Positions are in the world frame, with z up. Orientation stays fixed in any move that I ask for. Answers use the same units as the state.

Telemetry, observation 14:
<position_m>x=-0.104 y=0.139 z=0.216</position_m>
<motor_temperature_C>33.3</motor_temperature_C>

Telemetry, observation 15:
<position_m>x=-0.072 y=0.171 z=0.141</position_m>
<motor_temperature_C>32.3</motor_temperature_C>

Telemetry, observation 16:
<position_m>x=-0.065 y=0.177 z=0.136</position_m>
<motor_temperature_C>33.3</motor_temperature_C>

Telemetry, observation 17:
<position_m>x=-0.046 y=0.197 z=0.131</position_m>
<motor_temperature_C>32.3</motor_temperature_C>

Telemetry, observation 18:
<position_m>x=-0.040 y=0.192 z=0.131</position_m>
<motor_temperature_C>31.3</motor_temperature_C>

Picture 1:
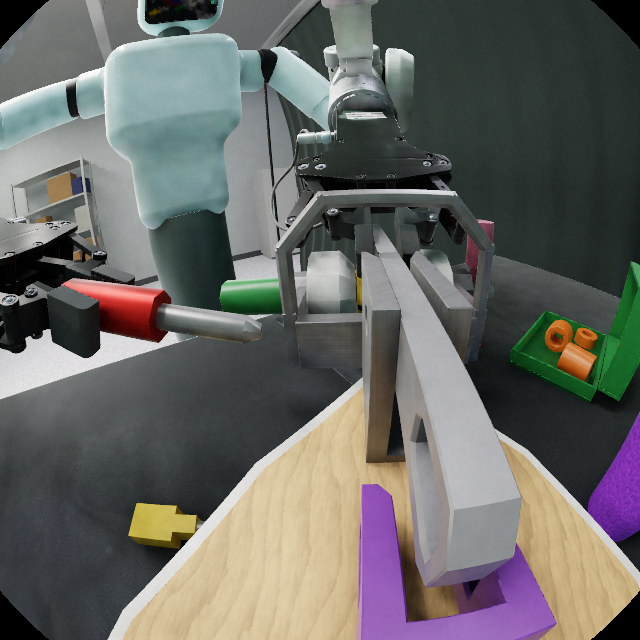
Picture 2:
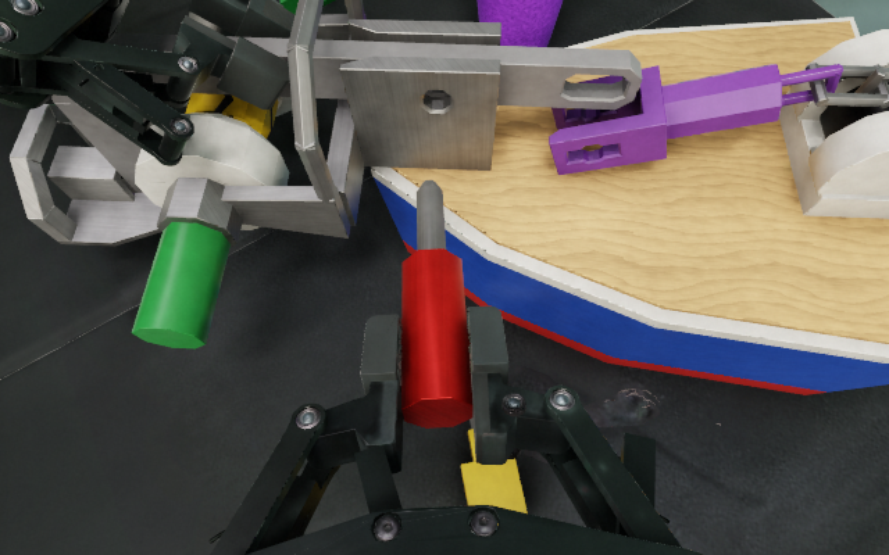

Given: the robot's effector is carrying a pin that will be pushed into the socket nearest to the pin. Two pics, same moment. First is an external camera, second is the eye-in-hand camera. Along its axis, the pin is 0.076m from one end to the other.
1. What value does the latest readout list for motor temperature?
31.3 C
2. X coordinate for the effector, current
-0.040
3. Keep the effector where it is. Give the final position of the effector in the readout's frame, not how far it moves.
x=-0.040 y=0.192 z=0.131
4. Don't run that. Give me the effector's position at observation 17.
x=-0.046 y=0.197 z=0.131
